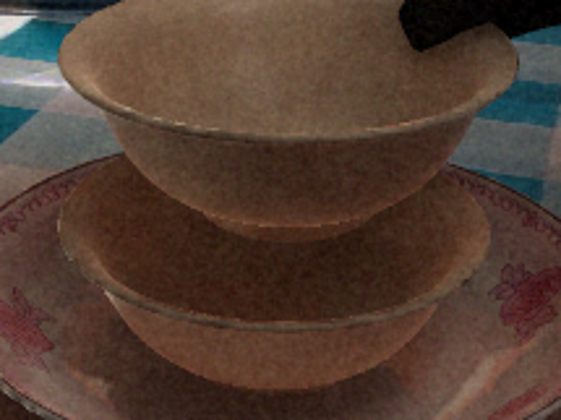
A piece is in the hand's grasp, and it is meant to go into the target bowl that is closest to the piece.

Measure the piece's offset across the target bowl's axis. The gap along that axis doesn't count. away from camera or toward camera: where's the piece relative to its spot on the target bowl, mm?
away from camera, 3.5 mm
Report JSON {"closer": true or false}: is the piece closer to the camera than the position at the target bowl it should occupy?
{"closer": false}
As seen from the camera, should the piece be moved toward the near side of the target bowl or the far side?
near
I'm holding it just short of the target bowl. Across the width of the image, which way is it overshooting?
To the right.
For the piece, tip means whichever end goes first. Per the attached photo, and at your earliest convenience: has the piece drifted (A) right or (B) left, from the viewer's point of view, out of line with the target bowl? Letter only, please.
A
